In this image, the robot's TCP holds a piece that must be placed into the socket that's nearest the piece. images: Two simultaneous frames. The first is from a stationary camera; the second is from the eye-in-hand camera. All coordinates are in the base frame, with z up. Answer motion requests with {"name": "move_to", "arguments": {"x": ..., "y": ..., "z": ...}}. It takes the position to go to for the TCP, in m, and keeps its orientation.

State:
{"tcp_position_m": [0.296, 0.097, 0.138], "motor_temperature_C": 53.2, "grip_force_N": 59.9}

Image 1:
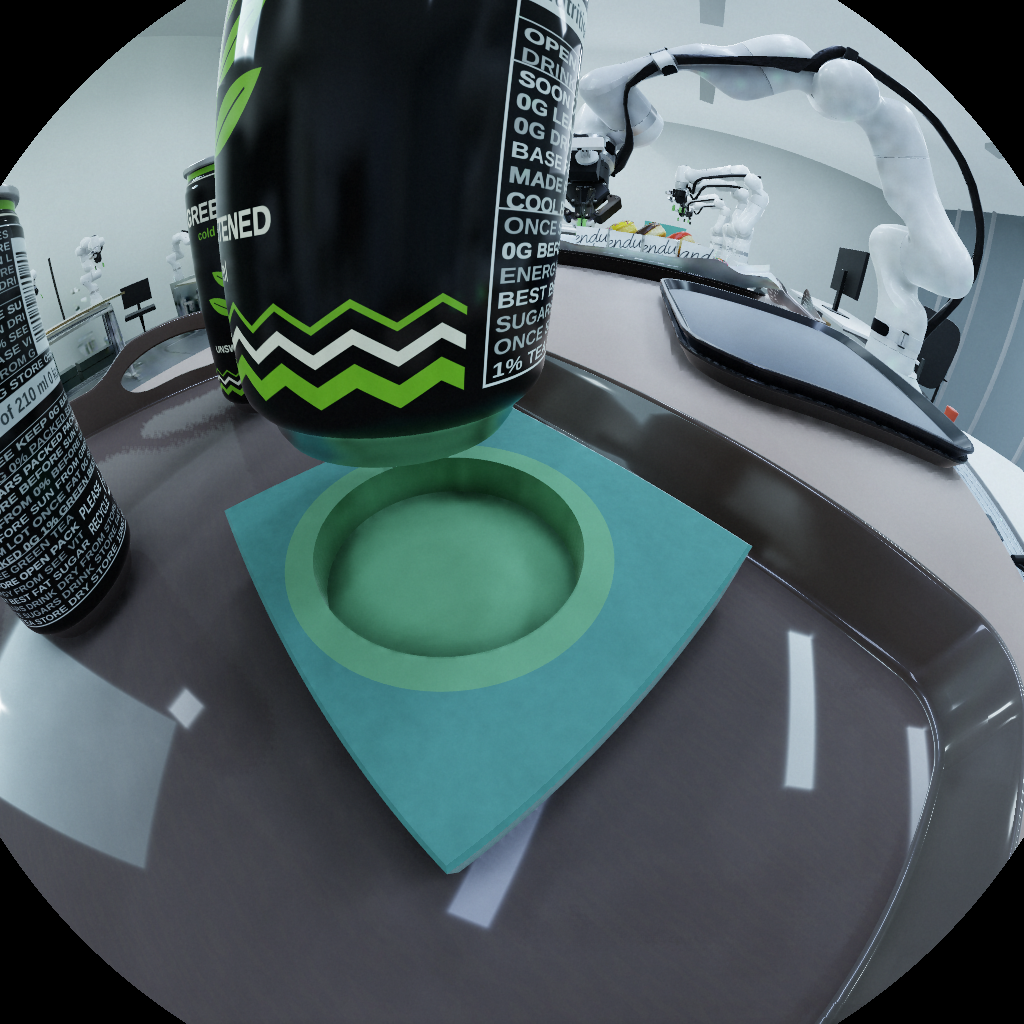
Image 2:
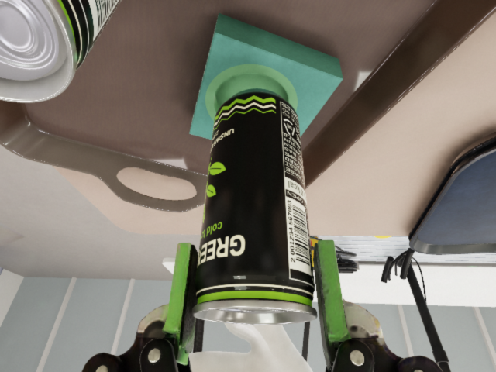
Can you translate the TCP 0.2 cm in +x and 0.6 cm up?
{"name": "move_to", "arguments": {"x": 0.298, "y": 0.097, "z": 0.144}}
